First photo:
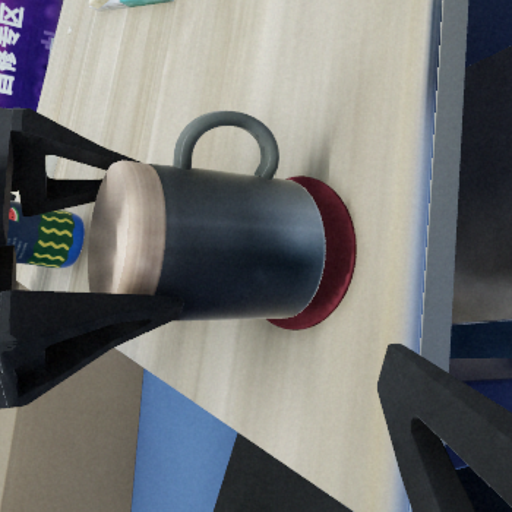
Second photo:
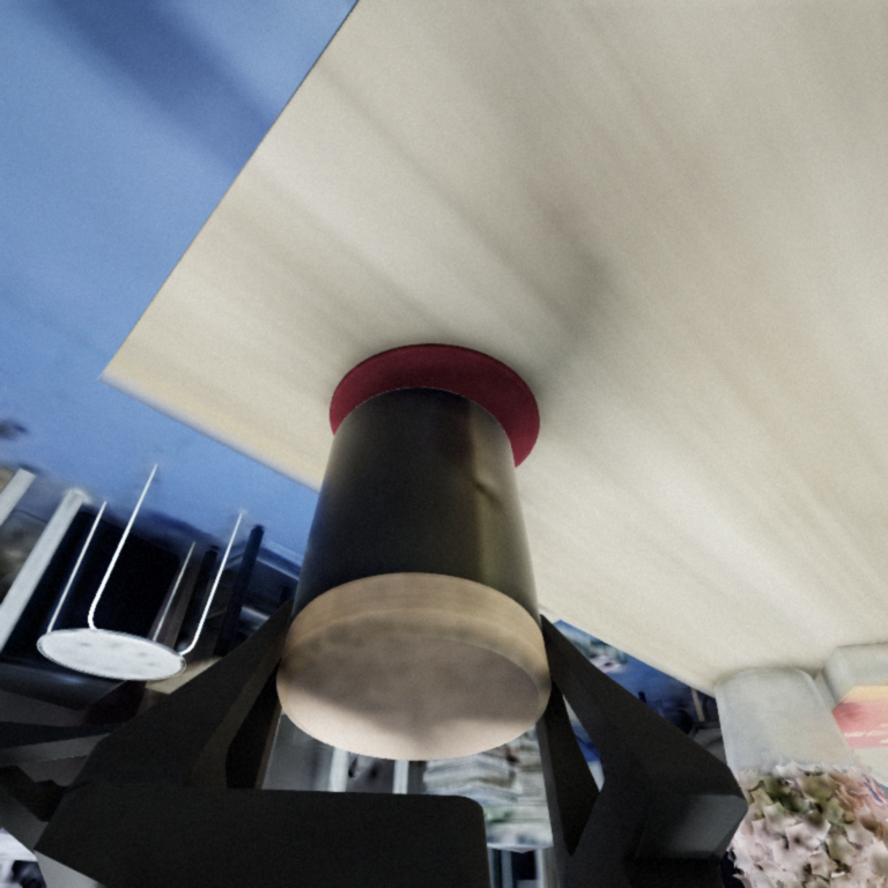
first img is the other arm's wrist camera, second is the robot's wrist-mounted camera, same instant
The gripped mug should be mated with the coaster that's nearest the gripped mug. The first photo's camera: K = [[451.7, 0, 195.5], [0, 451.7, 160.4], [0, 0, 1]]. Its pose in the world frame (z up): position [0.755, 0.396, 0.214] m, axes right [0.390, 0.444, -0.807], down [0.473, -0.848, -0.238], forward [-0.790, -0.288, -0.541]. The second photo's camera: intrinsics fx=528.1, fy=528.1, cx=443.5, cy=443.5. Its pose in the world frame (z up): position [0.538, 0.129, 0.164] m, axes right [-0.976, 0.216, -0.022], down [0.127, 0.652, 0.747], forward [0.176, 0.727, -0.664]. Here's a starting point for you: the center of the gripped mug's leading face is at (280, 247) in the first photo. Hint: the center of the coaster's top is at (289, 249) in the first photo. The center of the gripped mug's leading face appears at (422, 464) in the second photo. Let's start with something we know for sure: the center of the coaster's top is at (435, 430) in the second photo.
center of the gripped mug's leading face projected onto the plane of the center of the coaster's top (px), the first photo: (298, 250)
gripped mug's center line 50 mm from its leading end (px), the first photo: (205, 242)

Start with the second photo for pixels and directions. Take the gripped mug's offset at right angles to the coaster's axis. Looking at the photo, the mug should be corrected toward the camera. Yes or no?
Yes

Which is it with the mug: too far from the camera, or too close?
Too far from the camera, 5.7 mm.
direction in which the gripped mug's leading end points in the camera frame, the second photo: [-0.01, -0.62, 0.79]
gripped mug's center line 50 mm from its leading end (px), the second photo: (419, 554)
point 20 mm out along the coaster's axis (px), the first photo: (265, 244)

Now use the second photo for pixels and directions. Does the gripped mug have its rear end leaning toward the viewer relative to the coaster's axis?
yes
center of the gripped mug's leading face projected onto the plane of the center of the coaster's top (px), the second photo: (423, 438)
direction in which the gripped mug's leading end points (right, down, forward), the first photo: [0.89, 0.13, 0.43]
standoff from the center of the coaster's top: 15.2 mm

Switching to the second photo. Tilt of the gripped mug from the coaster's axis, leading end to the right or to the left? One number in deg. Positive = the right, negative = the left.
-1

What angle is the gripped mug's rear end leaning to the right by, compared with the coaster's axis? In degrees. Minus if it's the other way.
+1

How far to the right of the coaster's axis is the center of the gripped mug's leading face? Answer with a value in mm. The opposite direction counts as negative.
-5.0

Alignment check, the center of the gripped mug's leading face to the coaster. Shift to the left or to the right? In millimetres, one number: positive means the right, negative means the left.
+5.0
